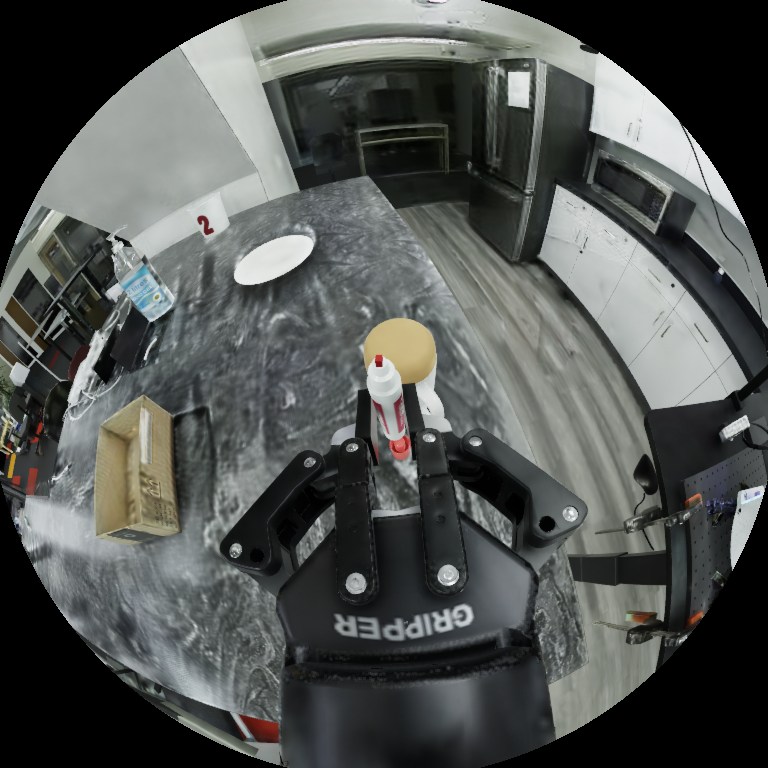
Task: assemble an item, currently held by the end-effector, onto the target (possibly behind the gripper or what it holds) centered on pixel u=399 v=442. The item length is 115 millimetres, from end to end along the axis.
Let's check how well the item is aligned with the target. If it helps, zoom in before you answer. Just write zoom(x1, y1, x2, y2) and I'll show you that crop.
zoom(340, 390, 440, 490)
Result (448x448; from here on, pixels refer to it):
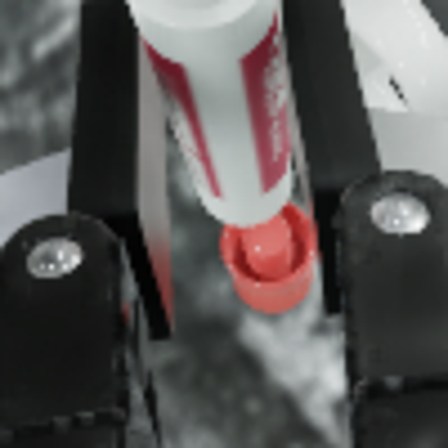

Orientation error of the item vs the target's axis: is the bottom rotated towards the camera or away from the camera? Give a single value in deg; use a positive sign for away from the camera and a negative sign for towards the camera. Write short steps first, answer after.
If it were straight, the item would be seen about 22° from end-on
It's seen about 16° from end-on
Its back end leans 22 - 16 = 6° towards the camera, so its bottom points away from the camera
So: 6
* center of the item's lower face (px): (244,181)
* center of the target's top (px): (266,234)
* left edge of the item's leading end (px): (198,189)
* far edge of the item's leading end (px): (237,137)
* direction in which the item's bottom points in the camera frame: [0.09, 0.42, 0.90]

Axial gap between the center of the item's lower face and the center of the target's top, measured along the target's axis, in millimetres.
Hard to tell from this far: probably 12 to 37 mm. A closer look would settle it.
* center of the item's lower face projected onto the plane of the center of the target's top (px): (252,222)
